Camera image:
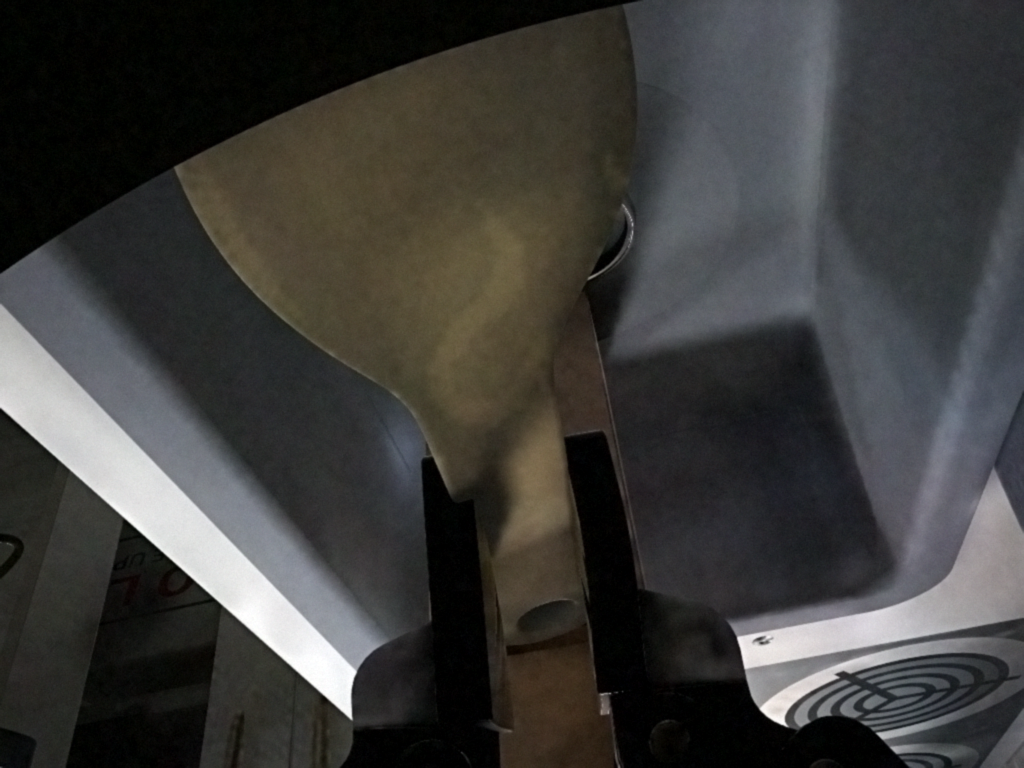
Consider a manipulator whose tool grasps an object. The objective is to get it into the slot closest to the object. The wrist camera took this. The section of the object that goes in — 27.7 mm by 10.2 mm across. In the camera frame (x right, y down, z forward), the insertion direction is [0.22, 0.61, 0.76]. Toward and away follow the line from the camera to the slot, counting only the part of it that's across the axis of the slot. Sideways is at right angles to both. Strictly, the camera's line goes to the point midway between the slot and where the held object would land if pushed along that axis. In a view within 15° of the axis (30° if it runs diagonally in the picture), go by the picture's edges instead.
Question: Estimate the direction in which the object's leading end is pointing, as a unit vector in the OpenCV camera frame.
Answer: [0.12, 0.56, 0.82]
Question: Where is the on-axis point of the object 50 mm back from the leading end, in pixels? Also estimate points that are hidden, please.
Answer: (521, 517)
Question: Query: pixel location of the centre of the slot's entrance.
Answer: (535, 626)
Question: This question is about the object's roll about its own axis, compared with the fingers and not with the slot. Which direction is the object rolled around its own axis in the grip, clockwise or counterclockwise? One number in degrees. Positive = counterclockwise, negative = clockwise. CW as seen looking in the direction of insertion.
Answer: 10
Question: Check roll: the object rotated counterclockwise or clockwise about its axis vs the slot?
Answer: Counterclockwise
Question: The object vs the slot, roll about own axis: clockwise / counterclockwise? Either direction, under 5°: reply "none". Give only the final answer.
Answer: Counterclockwise
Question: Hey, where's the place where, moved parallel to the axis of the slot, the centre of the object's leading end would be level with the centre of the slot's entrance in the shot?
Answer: (551, 624)
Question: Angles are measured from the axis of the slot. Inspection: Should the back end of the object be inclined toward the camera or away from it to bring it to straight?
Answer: The back end should be inclined 6° away from the camera.
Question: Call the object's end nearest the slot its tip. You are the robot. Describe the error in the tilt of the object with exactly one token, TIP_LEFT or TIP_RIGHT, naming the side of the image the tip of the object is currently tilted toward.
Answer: TIP_LEFT
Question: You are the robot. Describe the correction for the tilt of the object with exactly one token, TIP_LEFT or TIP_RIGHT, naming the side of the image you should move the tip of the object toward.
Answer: TIP_RIGHT
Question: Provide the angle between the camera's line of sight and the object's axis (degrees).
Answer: 19°
